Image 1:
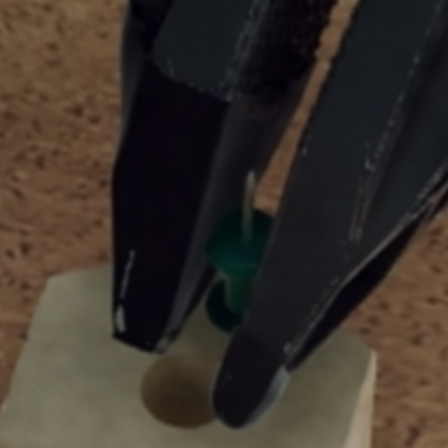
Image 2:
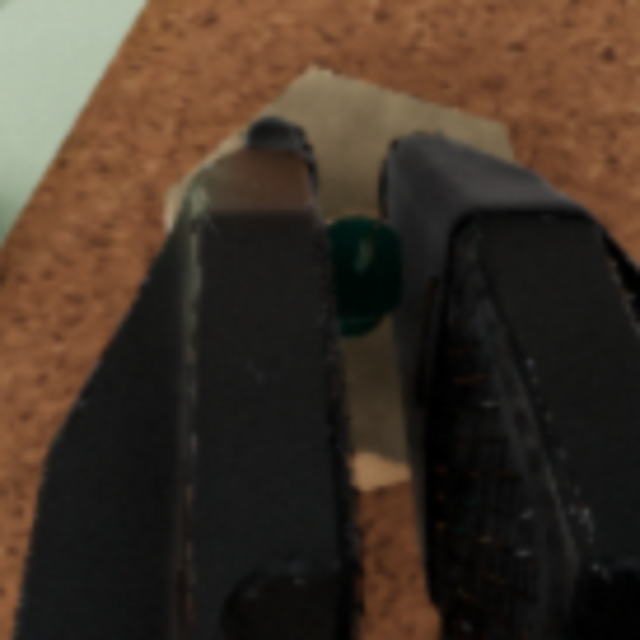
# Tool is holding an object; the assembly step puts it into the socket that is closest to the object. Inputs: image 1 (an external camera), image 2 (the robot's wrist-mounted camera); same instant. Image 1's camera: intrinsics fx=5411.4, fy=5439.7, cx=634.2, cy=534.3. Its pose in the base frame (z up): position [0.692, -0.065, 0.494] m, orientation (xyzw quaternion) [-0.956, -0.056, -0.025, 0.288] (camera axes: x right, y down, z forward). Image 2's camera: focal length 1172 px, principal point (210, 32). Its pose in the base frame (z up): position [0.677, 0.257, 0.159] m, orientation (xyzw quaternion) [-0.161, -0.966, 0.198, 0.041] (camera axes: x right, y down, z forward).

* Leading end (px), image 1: (240, 312)
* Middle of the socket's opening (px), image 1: (186, 390)
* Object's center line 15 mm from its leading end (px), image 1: (247, 225)
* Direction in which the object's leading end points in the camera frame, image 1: [-0.11, 0.52, 0.85]
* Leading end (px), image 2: (345, 299)
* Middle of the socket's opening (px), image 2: (364, 255)
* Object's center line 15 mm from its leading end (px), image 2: (363, 258)
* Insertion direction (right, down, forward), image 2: [-0.02, 0.40, 0.92]
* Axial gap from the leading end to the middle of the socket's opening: 8.2 mm
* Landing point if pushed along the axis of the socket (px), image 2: (334, 316)
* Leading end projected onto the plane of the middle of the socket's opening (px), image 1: (238, 360)
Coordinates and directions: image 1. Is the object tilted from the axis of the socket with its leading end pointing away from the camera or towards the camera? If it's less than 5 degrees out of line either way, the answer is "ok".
ok
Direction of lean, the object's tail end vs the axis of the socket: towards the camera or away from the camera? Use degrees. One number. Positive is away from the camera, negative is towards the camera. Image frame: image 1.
-2
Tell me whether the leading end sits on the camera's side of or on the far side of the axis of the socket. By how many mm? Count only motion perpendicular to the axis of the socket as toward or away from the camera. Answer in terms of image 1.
3.8 mm to the far side
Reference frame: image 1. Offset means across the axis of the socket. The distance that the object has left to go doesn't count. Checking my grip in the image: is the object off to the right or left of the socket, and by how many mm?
Right, 5.1 mm
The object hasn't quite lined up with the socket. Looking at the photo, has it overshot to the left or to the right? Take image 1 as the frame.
It has overshot to the right.
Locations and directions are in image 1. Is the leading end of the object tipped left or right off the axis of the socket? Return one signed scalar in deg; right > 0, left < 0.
-1
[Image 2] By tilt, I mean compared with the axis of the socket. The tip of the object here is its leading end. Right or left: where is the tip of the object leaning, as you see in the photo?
right
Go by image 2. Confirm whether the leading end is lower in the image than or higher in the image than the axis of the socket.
Lower
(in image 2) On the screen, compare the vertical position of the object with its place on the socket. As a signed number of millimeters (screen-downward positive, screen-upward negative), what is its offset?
+5.6 mm
